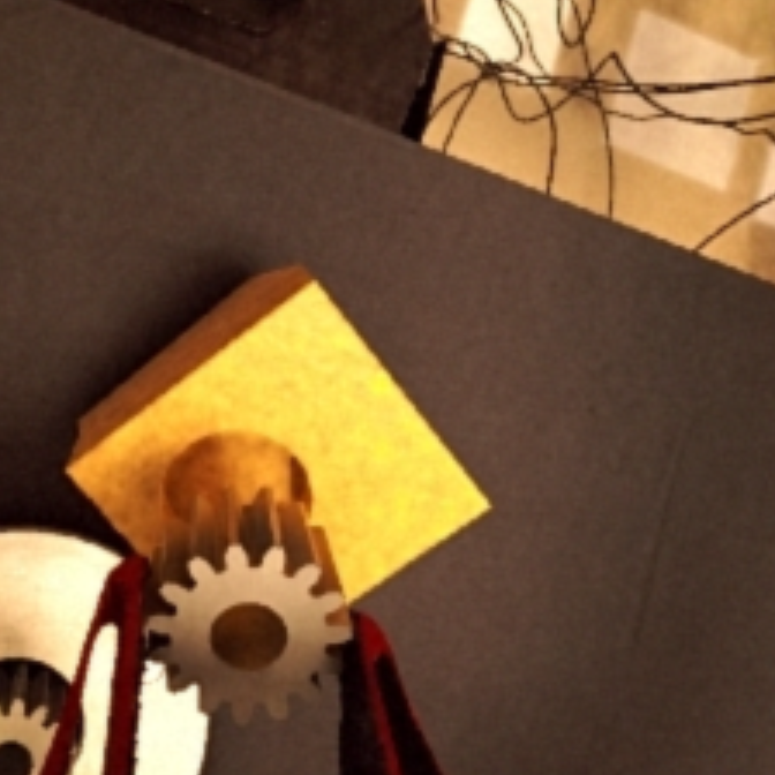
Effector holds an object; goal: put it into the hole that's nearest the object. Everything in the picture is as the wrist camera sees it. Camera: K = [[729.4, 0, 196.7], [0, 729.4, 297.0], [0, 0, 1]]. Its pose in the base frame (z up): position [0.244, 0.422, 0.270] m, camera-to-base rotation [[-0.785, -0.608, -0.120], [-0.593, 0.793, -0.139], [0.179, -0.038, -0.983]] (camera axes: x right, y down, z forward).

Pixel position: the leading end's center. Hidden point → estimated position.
(242, 564)

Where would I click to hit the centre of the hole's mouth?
(236, 501)

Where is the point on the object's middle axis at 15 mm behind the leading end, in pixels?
(245, 605)

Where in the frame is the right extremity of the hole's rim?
(313, 496)

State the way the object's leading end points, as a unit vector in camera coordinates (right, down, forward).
[0.01, -0.22, 0.98]

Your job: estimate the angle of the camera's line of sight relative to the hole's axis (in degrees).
28 degrees

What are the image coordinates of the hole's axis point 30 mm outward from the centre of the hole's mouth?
(240, 561)

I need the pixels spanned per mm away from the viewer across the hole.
3.2

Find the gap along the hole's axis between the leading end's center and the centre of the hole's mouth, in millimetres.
35.8 mm

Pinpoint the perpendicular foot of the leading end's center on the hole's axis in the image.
(242, 574)

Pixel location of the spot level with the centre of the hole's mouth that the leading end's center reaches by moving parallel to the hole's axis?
(236, 493)

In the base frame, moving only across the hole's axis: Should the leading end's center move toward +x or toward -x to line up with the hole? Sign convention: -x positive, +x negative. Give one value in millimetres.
1.6

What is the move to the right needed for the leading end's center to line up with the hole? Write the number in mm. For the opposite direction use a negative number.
-0.2

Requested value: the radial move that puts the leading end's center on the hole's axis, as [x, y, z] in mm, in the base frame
[-1.6, 2.0, -0.6]

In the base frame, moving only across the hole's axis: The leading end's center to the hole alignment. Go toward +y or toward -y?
+y

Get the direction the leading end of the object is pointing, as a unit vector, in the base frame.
[0.01, -0.32, -0.95]
